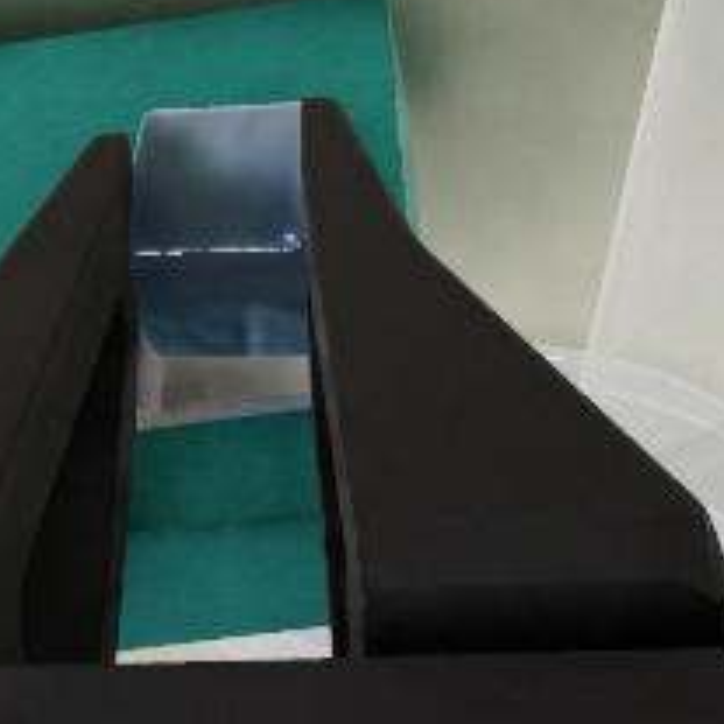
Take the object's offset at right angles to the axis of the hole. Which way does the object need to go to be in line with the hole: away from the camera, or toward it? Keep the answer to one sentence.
It needs to go away from the camera.

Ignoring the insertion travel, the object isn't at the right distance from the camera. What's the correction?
Move it farther from the camera.

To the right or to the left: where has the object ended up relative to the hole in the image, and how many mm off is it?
To the right, 2.1 mm

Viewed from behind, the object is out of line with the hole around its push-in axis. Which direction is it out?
Clockwise

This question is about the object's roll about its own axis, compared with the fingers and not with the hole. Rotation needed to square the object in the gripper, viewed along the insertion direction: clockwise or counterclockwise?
Counterclockwise

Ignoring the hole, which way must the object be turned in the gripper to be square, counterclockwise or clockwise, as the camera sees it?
It must be turned counterclockwise in the gripper.

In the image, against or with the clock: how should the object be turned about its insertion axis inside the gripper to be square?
against the clock

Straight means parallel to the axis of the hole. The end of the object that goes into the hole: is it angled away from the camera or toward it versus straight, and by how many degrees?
Away from the camera, 5°

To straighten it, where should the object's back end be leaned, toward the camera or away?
It should be leaned away from the camera.
